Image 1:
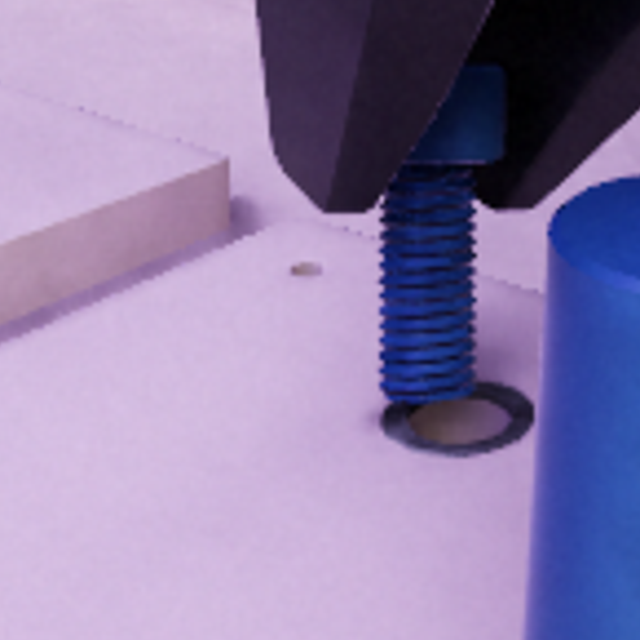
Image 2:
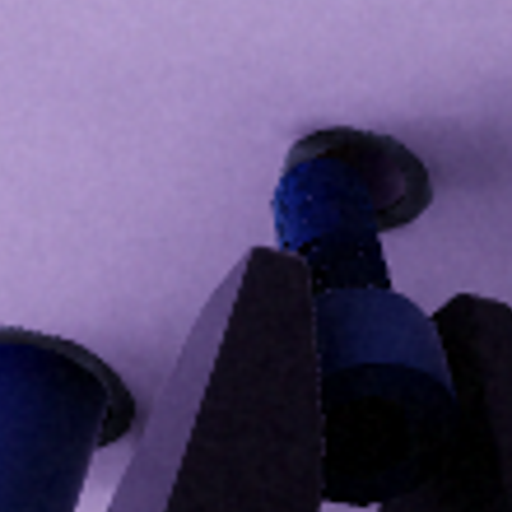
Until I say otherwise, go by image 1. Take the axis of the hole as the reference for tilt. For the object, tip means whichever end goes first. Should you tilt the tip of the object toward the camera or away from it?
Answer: away
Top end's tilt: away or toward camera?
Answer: away
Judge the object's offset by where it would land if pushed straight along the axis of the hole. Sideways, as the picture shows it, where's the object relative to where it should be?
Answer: Too far left
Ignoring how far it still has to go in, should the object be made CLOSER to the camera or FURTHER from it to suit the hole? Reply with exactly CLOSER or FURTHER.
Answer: FURTHER
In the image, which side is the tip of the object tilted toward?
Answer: Right
